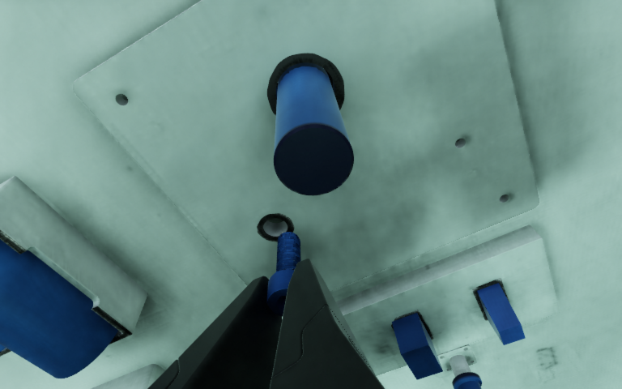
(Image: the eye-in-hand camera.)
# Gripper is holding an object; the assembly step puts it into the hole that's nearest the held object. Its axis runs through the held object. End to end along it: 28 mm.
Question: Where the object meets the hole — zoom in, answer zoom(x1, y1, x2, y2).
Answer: zoom(240, 200, 340, 300)
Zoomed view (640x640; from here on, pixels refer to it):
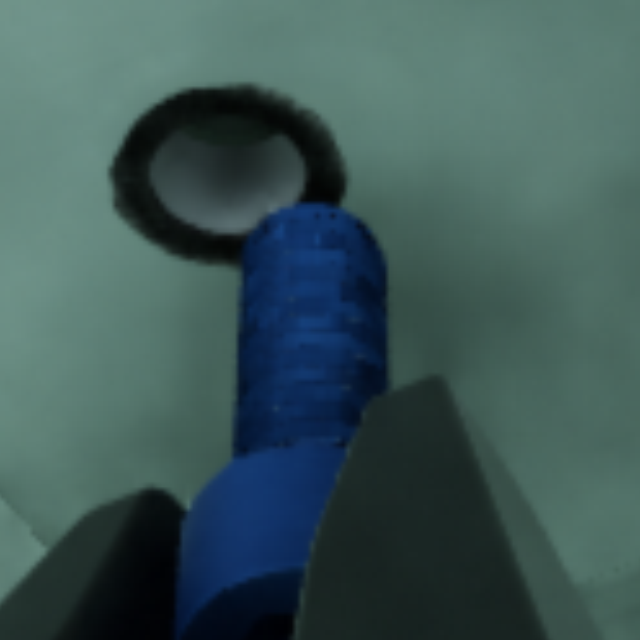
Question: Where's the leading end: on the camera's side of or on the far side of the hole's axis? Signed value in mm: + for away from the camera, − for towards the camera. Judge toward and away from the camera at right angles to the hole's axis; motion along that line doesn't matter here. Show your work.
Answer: Leading end at (314,260), hole at (228,179)
Gap along the axis ≈ 4.6 mm
Pushed straight in, it lands at (313,206)
Its miss has a component of 26.7 px away from the camera
Scale that way ≈ 14.24 px/mm
Offset = 26.7 / 14.24 = 1.9 mm
Answer: 1.9
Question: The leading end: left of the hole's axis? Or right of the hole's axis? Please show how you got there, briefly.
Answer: Leading end at (314,260), hole at (228,179)
Gap along the axis ≈ 4.6 mm
Pushed straight in, it lands at (313,206)
Its miss has a component of 85.5 px right
Scale that way ≈ 17.95 px/mm
Offset = 85.5 / 17.95 = 4.8 mm
Answer: Right
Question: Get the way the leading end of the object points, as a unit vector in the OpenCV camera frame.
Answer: [-0.04, -0.55, 0.83]
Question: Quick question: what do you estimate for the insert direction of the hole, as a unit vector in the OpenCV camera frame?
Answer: [-0.06, -0.54, 0.84]
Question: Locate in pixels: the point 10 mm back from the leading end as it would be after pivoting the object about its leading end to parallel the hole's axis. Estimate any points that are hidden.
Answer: (315,387)
